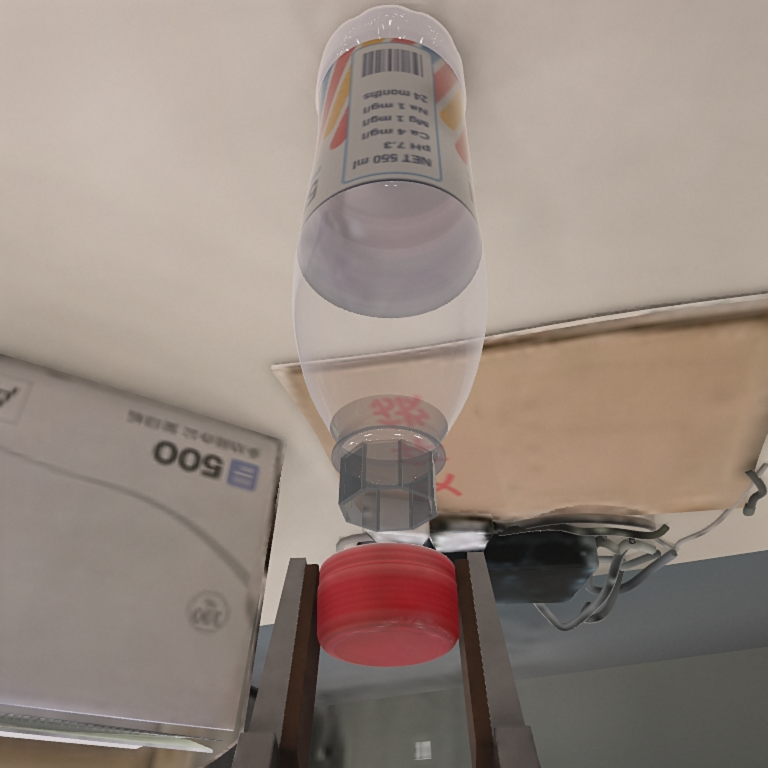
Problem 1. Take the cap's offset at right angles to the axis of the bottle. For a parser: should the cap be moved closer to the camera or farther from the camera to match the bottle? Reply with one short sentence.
It should be moved farther from the camera.
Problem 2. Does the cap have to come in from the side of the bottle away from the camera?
No
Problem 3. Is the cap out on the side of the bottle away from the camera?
No
